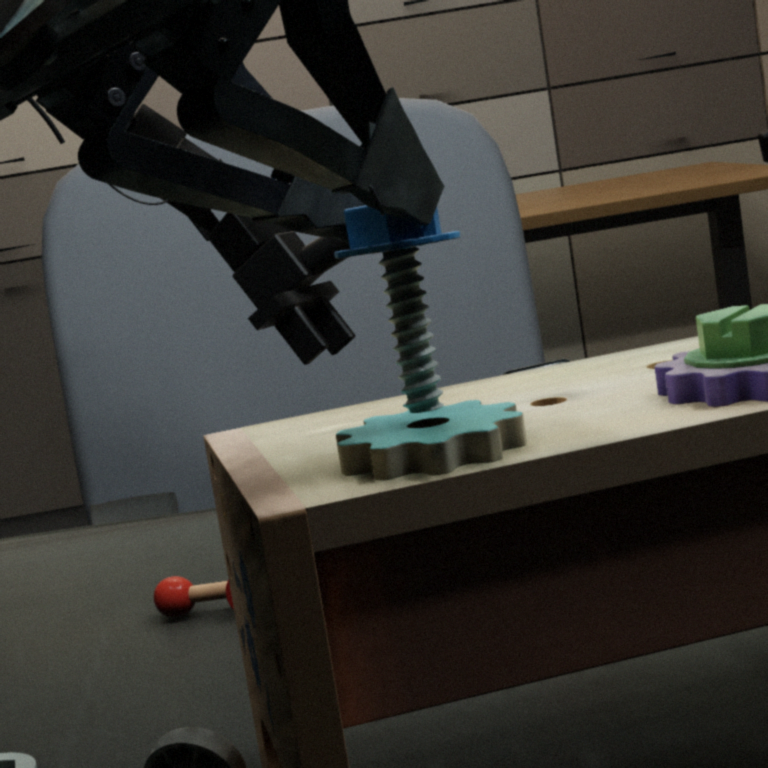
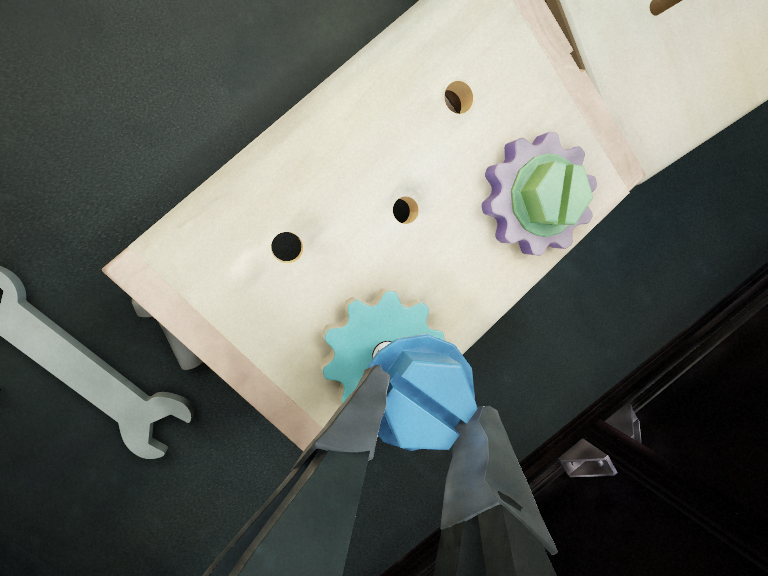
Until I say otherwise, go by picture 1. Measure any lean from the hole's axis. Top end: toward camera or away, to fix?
toward

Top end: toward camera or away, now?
away

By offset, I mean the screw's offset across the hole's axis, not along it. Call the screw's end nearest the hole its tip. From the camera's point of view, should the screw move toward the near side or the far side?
Toward the near side.

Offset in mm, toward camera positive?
-1.8 mm
